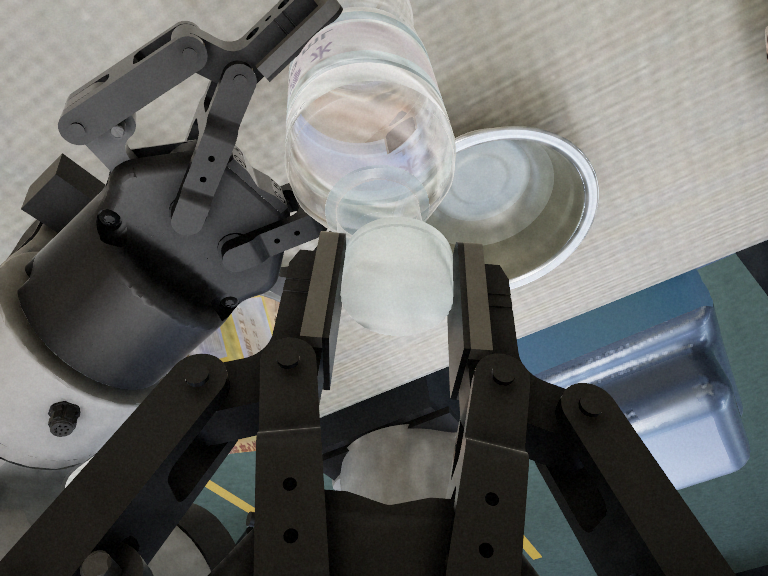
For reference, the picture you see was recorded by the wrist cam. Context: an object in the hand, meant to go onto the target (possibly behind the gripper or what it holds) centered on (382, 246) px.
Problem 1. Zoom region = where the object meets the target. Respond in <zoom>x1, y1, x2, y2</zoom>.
<zoom>310, 190, 500, 380</zoom>
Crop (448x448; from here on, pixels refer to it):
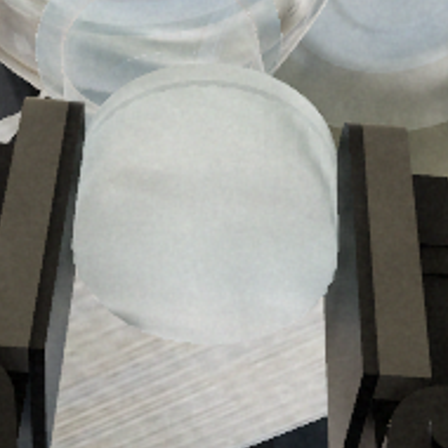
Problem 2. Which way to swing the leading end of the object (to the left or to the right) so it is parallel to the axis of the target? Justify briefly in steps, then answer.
Leading end at (208, 164)
10 mm back along its center line: (204, 223)
If it were straight, that would be at (218, 223)
The difference has a component of 13.5 px to the left
At about 8.74 px/mm, that's 13.5 / 8.74 = 1.5 mm
Its rear end leans asin(1.5 / 10) = 9° that way, so its leading end points to the right
=> left
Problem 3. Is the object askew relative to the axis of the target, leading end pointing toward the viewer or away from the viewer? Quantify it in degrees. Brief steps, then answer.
If it were straight, the object would be seen about 43° from end-on
It's seen about 42° from end-on
Its rear end leans 43 - 42 = 1° toward the viewer, so its leading end points away from the viewer
=> away, 1 deg
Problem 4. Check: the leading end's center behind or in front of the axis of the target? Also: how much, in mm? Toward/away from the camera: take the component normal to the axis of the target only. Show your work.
Leading end at (208, 164), target at (170, 133)
Gap along the axis ≈ 3.5 mm
Pushed straight on, it lands at (205, 145)
Its miss has a component of 16.8 px away from the viewer
Scale that way ≈ 6.2 px/mm
Offset = 16.8 / 6.2 = 2.7 mm
=> behind, 2.7 mm
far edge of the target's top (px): (182, 207)
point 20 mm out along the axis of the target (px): (187, 253)
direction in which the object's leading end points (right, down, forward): [0.06, -0.70, 0.71]
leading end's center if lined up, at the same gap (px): (173, 153)
